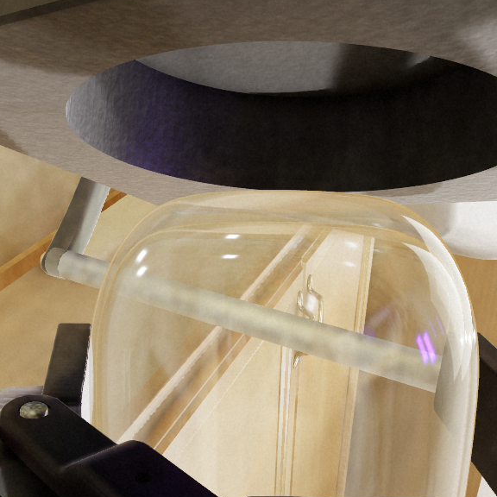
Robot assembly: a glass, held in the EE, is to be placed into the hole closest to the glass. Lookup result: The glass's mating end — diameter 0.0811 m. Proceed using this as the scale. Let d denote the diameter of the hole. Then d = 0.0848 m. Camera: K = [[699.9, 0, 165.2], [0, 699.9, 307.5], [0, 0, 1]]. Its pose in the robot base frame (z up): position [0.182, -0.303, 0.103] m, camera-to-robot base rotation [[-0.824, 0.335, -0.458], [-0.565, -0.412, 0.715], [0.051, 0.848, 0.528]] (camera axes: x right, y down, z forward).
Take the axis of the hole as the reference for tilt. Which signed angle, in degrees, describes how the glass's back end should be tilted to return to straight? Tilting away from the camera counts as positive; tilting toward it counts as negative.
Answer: -6°
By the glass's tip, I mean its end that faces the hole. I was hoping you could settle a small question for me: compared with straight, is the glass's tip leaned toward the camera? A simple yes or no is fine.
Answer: Yes
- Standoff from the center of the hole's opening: 6.8 mm
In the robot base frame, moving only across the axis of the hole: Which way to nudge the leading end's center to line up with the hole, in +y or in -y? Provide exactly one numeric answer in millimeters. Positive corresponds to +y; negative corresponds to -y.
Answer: -14.3
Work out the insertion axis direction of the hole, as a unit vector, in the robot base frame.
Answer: [-0.43, 0.40, -0.81]
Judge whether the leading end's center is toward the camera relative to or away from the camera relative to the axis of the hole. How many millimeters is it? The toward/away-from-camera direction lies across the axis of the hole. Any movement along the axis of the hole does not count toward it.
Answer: Away, 23.1 mm
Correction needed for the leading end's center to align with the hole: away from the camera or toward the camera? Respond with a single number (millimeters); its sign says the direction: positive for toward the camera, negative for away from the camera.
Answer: 23.1
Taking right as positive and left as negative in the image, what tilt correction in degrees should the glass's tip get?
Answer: 2°
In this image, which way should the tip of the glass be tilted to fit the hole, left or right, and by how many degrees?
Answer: Right, 2 degrees
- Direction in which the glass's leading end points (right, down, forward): [0.03, -1.00, -0.05]
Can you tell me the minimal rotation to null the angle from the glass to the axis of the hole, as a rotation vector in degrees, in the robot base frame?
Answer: [3, 6, 1]
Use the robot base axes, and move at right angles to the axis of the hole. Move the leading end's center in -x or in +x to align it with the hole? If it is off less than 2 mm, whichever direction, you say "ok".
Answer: +x
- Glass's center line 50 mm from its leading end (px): (273, 424)
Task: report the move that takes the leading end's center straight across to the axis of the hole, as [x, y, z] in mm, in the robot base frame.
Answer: [12.1, -14.3, -13.5]
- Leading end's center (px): (280, 201)
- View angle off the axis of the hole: 73°
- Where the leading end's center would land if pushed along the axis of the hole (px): (283, 171)
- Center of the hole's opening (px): (289, 140)
